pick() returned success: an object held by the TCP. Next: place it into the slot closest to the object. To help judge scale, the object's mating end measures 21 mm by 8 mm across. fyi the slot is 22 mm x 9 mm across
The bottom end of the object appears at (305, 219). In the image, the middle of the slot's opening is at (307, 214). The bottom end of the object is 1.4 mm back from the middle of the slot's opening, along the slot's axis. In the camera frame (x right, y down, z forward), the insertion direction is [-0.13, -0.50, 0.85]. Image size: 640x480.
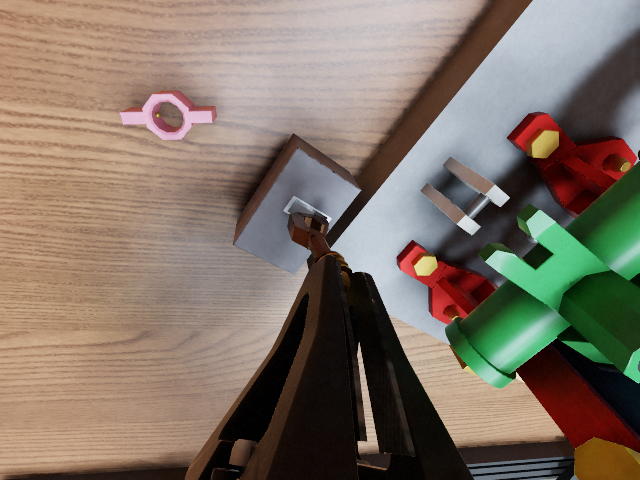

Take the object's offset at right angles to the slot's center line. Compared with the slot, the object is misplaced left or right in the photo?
Left
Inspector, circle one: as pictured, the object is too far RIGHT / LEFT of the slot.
Left
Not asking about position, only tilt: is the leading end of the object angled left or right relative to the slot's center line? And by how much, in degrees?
left, 5°
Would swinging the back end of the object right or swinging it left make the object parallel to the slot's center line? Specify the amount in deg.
left, 5°
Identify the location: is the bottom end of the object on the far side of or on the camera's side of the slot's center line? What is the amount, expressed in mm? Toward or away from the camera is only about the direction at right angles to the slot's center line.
far side, 2 mm
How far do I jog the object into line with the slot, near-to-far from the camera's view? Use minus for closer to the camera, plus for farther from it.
-2 mm
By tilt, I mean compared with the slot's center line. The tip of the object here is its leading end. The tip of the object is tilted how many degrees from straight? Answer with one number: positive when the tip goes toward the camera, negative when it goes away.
-6°
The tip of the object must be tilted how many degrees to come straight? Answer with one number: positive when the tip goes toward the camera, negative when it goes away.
+6°
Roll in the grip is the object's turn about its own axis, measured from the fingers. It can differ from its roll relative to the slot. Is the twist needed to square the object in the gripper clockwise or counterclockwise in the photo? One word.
clockwise
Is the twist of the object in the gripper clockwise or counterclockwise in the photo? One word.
counterclockwise
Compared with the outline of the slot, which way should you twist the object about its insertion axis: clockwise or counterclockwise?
Twist it clockwise.
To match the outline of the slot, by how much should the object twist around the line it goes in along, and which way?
Clockwise, 22°.
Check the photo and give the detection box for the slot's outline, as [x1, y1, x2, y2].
[287, 198, 328, 229]
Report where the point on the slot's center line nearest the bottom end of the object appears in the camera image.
(308, 215)
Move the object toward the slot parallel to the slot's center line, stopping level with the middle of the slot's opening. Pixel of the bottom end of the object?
(305, 218)
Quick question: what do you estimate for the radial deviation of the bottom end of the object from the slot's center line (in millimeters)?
3 mm
